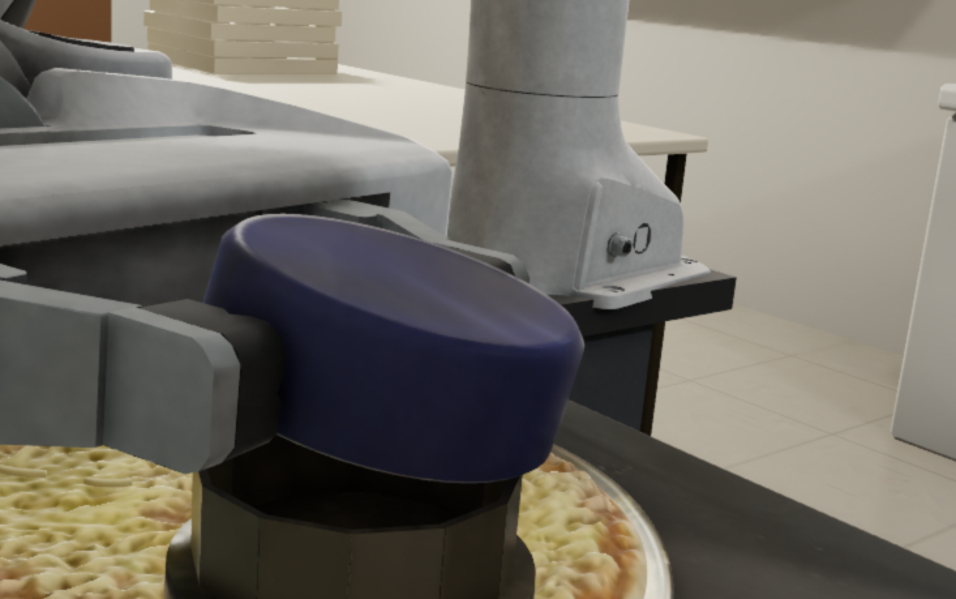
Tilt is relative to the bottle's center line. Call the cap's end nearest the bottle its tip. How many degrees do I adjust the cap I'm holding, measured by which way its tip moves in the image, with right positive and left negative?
13°
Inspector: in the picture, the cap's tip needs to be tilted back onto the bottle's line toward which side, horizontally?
Right
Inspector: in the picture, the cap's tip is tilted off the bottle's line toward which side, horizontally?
Left
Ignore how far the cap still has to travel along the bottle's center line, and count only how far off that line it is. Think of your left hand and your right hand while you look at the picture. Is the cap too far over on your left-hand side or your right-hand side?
It's too far over on the right-hand side.
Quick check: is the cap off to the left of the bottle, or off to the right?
It's off to the right.
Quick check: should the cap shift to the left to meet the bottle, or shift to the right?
It should shift to the left.
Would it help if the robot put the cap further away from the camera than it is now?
No
